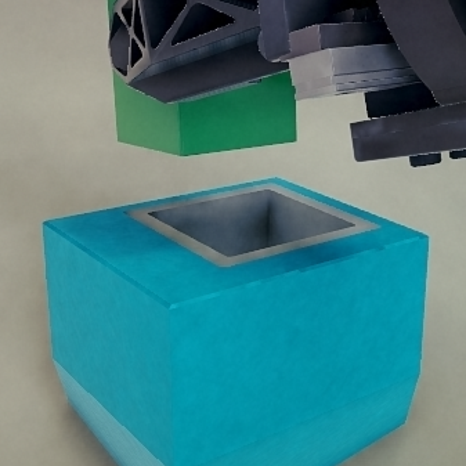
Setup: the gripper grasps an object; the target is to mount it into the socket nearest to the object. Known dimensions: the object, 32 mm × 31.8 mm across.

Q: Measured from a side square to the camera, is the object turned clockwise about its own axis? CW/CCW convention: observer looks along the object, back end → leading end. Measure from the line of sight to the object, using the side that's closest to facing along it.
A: no

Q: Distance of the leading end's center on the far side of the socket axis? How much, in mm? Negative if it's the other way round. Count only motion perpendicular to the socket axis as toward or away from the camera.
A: +2.0

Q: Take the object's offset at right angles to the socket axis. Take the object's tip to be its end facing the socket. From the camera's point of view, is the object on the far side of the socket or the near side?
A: The far side

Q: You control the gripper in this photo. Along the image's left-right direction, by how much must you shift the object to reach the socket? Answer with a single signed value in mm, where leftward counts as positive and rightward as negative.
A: -10.7 mm

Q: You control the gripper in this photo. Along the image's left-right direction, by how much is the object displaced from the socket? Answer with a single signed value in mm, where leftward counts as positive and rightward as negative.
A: +10.7 mm

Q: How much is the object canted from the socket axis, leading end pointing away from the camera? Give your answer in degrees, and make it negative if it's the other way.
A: -5

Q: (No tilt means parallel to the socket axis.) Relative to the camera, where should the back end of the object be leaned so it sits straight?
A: Toward the camera

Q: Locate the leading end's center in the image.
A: (206, 141)

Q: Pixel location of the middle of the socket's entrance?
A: (250, 219)

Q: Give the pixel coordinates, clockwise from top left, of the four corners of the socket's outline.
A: (145, 213), (268, 188), (357, 225), (228, 257)

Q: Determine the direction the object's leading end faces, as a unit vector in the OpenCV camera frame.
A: [0.01, 0.98, 0.22]

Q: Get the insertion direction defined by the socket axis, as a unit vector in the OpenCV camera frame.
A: [-0.03, 0.95, 0.30]

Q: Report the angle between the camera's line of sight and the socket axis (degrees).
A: 71°

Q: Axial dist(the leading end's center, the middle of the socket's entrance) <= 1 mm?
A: no

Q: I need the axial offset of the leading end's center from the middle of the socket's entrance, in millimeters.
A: 19.1 mm

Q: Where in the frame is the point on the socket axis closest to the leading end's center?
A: (250, 143)

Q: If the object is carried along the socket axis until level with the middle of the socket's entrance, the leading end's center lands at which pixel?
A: (207, 217)
